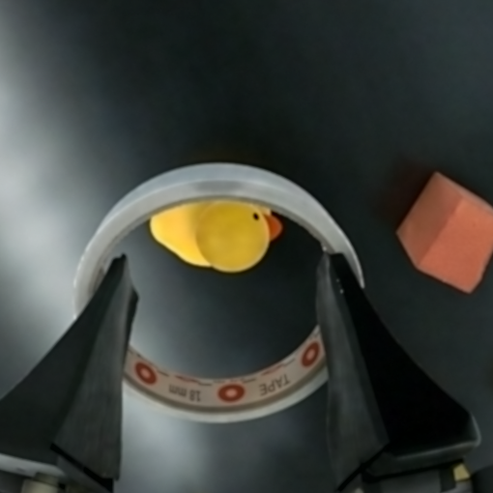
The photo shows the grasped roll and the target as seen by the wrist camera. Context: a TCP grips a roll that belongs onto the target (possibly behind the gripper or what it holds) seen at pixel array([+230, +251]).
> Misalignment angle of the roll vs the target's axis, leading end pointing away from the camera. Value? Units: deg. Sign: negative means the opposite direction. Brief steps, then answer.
If it were straight, the roll would be seen about 34° from end-on
It's seen about 29° from end-on
Its back end leans 34 - 29 = 5° toward the camera, so its leading end points away from the camera
So: 5
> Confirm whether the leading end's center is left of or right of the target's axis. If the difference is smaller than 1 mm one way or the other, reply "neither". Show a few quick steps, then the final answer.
Leading end at [218, 292], target at [230, 251]
Gap along the axis ≈ 17.5 mm
Pushed straight on, it lands at [220, 266]
Its miss has a component of 8.8 px left
Scale that way ≈ 2.75 px/mm
Offset = 8.8 / 2.75 = 3.2 mm
So: left
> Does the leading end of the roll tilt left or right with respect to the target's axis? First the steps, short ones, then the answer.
Leading end at [218, 292]
10 mm back along its center line: [218, 307]
If it were straight, that would be at [216, 309]
The difference has a component of 2.4 px right
At about 3.19 px/mm, that's 2.4 / 3.19 = 0.8 mm
Its back end leans asin(0.8 / 10) = 5° that way, so its leading end points left
So: left
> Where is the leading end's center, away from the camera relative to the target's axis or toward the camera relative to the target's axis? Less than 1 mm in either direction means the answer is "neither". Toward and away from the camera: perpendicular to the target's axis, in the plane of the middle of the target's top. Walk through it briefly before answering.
Leading end at [218, 292], target at [230, 251]
Gap along the axis ≈ 17.5 mm
Pushed straight on, it lands at [220, 266]
Its miss has a component of 14.9 px away from the camera
Scale that way ≈ 2.34 px/mm
Offset = 14.9 / 2.34 = 6.4 mm
So: away
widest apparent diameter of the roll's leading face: 262 px
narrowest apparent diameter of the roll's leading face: 226 px
